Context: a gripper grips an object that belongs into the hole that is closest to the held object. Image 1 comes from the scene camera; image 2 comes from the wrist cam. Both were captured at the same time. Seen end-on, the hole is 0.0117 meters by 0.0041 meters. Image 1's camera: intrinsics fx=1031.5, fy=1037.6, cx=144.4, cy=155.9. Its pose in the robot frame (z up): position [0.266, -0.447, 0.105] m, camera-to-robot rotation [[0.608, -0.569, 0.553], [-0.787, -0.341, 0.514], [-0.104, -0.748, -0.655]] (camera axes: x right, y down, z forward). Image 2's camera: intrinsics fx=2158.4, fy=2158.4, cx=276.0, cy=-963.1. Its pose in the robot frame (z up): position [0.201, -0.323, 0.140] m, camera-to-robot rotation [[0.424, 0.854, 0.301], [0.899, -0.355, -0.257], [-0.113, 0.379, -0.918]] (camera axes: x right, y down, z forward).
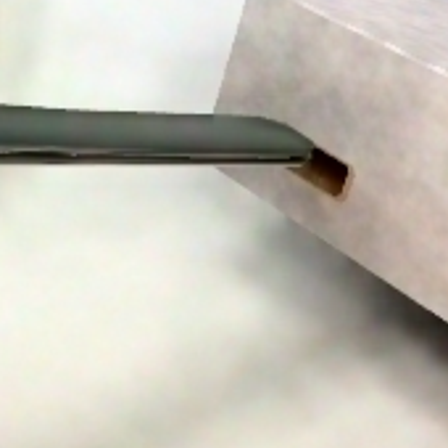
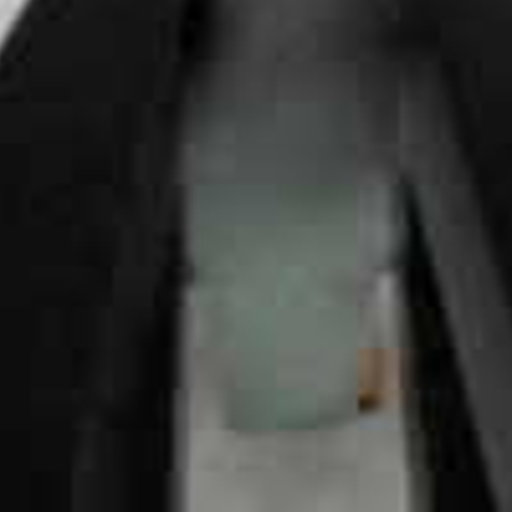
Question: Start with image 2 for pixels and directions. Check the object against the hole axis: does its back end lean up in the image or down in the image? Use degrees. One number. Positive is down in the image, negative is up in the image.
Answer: 1
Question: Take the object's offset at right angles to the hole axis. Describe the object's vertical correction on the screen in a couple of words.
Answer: Move it up
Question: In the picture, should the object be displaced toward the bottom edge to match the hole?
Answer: No
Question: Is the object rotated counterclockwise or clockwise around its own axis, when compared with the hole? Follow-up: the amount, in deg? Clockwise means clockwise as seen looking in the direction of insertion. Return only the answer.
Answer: counterclockwise, 4°
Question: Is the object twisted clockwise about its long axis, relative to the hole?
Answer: no
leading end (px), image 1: (296, 141)
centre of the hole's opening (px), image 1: (304, 159)
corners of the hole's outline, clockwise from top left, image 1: (272, 120), (350, 167), (338, 199), (262, 151)
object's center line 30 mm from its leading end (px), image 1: (50, 131)
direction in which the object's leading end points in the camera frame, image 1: [0.86, 0.02, 0.51]
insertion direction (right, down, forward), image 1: [0.72, -0.12, 0.68]
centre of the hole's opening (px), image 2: (301, 384)
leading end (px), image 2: (289, 418)
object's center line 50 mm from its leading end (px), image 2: (290, 264)
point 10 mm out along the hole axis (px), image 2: (267, 356)
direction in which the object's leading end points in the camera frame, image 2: [0.00, 0.66, 0.75]
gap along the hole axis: 3.0 mm
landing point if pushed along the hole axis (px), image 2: (299, 426)
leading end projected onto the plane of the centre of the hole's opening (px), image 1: (313, 138)
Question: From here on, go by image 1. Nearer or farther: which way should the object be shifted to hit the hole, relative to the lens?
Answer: Farther
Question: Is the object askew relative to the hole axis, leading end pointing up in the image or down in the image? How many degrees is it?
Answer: down, 10°
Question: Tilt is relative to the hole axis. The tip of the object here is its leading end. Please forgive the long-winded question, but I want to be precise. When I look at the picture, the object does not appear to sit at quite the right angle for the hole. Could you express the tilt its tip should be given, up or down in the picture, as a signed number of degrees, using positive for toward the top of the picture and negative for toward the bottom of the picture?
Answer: +10°
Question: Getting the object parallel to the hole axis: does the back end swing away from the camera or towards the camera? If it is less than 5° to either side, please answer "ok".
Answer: towards
